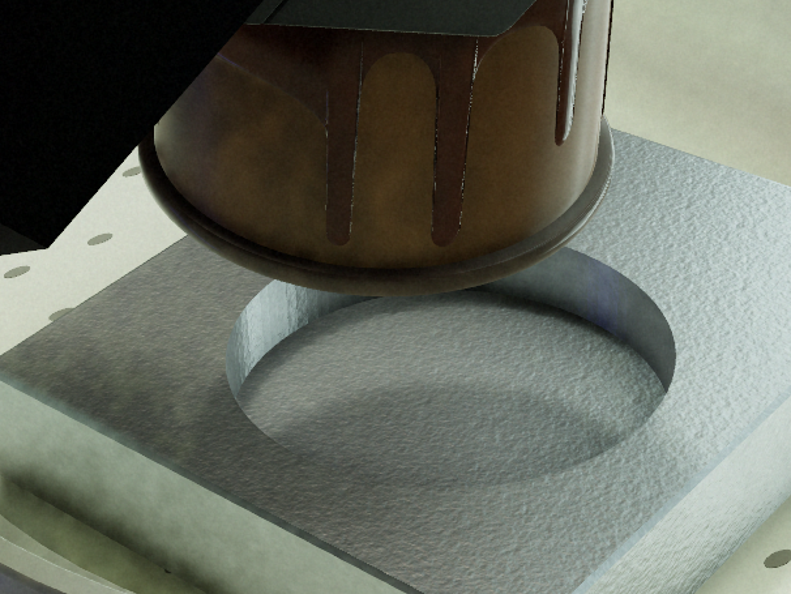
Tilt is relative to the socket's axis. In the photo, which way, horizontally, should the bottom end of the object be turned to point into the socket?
Right
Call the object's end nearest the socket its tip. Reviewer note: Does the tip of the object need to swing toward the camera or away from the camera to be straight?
The tip needs to swing 5.3° toward the camera.
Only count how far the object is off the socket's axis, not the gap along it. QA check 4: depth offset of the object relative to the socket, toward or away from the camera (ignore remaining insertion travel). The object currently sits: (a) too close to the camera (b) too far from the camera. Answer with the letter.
a
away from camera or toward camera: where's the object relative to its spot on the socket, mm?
toward camera, 3.4 mm
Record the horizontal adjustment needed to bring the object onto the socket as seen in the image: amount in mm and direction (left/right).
9.5 mm right
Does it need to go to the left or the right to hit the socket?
right
